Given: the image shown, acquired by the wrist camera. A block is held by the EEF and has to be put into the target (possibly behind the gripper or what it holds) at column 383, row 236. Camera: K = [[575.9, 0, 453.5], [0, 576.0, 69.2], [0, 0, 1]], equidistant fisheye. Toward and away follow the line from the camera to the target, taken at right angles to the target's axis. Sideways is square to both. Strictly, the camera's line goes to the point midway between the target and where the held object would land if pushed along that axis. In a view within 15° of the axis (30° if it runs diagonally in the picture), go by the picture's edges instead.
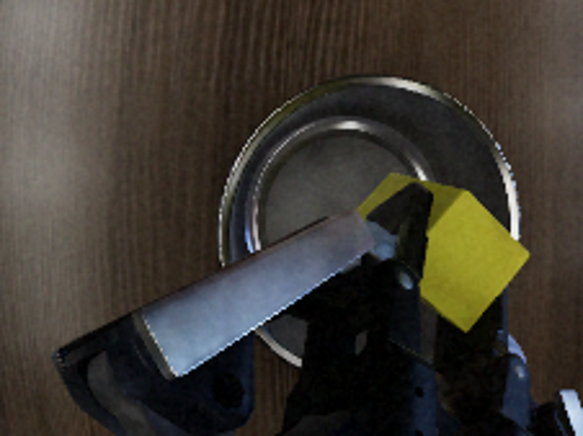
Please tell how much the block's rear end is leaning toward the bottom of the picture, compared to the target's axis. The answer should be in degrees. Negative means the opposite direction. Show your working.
Leading end at (392, 227)
50 mm back along its center line: (453, 255)
If it were straight, that would be at (454, 252)
The difference has a component of 3.1 px toward the bottom of the picture
At about 3.5 px/mm, that's 3.1 / 3.5 = 0.9 mm
Its rear end leans asin(0.9 / 50) = 1° that way, so its leading end points toward the top of the picture
Answer: 1
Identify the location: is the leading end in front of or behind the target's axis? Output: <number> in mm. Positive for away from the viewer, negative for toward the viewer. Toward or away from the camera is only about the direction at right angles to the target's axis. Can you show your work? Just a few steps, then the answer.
Leading end at (392, 227), target at (383, 236)
Gap along the axis ≈ 1.8 mm
Pushed straight in, it lands at (390, 226)
Its miss has a component of 2.6 px away from the viewer
Scale that way ≈ 2.56 px/mm
Offset = 2.6 / 2.56 = 1.0 mm
Answer: 1.0
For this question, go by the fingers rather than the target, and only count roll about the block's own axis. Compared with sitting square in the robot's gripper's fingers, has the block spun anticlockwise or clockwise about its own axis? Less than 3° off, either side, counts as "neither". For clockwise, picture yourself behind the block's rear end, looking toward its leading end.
neither
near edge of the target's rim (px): (241, 167)
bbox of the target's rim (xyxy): [225, 80, 515, 378]
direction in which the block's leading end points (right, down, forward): [-0.44, 0.09, 0.89]
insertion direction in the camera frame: [-0.45, 0.10, 0.89]
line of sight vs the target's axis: 22°
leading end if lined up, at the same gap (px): (385, 236)
